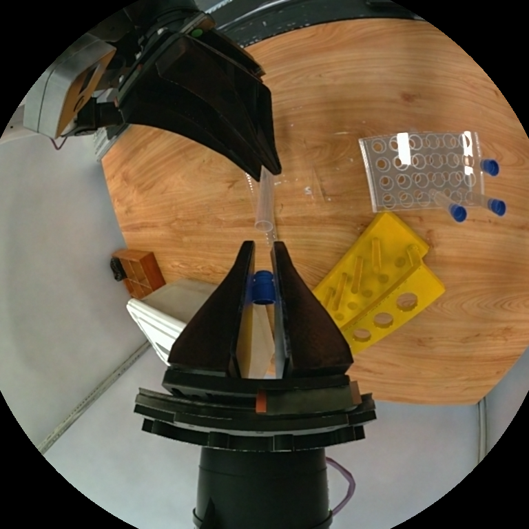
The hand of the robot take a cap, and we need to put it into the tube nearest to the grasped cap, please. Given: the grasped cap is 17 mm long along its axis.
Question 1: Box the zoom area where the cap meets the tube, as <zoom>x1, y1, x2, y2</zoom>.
<zoom>180, 170, 330, 320</zoom>
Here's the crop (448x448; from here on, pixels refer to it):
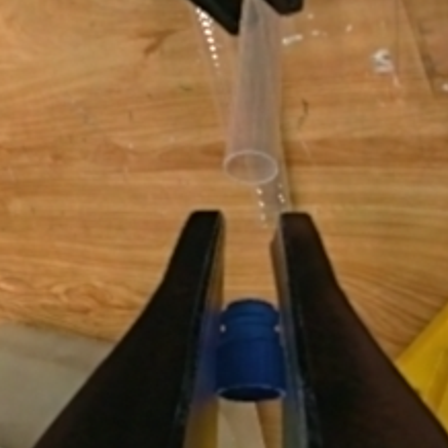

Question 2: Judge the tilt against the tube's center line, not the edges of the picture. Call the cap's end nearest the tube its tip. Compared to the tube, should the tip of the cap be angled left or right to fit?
Right.

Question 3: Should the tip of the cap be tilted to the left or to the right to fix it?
The tip should be tilted to the right.

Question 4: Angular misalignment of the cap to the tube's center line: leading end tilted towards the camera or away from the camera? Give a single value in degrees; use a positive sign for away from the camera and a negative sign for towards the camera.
-1

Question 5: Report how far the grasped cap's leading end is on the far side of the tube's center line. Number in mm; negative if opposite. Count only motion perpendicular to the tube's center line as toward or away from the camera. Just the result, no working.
-4.5

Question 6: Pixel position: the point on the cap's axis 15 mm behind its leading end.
[250, 385]

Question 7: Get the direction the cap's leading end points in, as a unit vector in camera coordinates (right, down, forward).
[-0.01, -0.91, 0.42]

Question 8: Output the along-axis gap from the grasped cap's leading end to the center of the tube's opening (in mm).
35.2 mm

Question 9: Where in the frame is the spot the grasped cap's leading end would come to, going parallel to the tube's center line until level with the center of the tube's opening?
[260, 157]

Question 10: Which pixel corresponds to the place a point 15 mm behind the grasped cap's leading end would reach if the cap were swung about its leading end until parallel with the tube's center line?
[244, 384]
